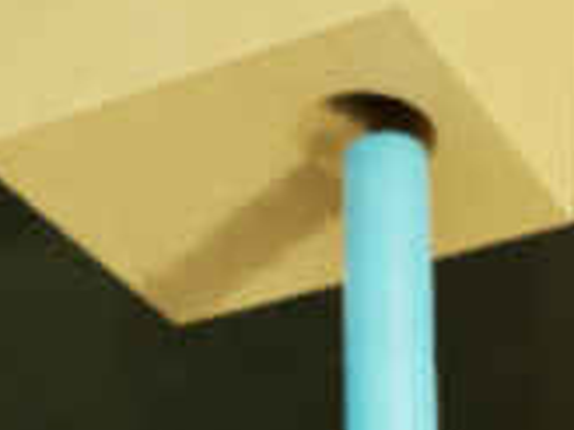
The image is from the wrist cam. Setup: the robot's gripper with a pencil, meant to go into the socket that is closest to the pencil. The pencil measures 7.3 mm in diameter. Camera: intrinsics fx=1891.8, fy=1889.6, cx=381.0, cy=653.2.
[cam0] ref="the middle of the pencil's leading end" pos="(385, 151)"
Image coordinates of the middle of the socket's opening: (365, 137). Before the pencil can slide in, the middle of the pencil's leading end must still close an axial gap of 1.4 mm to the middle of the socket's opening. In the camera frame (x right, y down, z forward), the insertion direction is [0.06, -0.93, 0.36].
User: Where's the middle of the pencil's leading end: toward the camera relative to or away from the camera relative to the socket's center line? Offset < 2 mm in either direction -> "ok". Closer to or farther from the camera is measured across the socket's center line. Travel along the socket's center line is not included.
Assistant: ok
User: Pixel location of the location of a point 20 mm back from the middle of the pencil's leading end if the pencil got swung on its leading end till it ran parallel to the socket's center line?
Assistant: (371, 355)
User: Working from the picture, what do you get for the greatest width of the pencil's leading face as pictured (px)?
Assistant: 85 px
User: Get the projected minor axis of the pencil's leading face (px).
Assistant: 50 px
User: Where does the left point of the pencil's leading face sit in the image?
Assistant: (342, 150)
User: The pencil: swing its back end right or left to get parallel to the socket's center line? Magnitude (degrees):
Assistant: Left, 4°
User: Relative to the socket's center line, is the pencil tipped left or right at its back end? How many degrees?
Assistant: Right, 4°
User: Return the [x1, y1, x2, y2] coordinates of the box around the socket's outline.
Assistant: [293, 91, 437, 180]
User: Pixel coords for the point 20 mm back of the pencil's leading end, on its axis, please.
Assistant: (389, 358)
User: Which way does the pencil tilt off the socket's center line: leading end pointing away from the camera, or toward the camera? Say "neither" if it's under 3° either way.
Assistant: neither
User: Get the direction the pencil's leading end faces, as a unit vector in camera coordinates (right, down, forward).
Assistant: [-0.02, -0.94, 0.34]
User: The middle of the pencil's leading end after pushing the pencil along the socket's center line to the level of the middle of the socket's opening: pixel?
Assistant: (385, 137)
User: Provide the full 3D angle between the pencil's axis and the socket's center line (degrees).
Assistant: 4°
